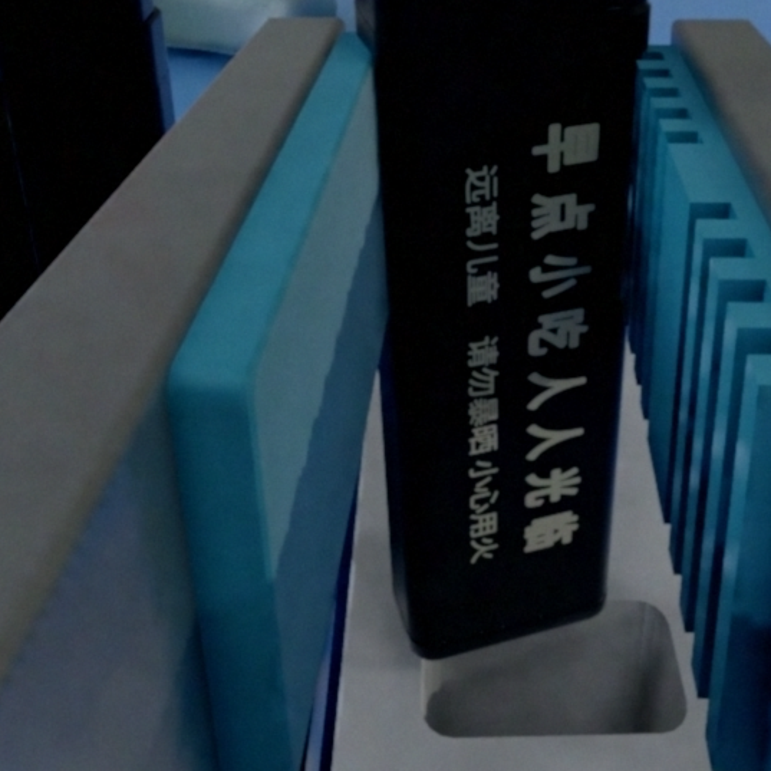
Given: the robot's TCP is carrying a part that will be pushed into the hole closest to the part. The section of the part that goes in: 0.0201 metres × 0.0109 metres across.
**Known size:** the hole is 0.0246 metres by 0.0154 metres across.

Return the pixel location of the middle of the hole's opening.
(550, 664)
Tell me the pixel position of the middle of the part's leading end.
(499, 600)
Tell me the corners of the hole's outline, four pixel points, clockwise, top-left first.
(422, 603), (663, 599), (694, 733), (420, 739)
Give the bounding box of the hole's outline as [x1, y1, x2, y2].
[420, 599, 694, 739]
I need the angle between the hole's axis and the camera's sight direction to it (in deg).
40 deg
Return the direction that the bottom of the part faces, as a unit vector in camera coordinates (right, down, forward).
[0.00, 0.87, 0.50]
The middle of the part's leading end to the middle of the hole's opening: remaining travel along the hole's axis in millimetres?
2.2 mm
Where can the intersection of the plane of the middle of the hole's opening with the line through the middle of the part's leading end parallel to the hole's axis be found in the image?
(498, 616)
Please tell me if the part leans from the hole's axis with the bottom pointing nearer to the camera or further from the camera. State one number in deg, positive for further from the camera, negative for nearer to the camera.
2
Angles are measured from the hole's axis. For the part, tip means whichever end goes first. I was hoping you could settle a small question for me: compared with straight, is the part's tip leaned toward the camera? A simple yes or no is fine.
No
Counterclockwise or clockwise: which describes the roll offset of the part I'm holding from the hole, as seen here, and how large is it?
Counterclockwise, 16°.
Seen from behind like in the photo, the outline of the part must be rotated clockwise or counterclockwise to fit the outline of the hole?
clockwise
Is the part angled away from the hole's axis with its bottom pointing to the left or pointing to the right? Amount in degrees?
right, 1 deg
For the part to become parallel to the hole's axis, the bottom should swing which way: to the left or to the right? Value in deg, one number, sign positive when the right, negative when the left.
-1
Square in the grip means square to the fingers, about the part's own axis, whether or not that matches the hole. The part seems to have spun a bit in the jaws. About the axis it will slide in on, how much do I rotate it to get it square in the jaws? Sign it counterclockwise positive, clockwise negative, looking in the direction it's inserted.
-19°
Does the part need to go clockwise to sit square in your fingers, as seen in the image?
Yes
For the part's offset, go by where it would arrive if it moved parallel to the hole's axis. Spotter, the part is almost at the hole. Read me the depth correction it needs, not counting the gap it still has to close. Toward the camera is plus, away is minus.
+5.4 mm
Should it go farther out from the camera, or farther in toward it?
Farther in toward the camera, 5.4 mm.
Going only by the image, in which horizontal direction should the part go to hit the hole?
Rightward
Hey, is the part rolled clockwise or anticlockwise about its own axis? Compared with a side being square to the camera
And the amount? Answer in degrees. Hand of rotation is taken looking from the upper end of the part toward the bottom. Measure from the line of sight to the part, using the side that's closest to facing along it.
anticlockwise, 18 deg
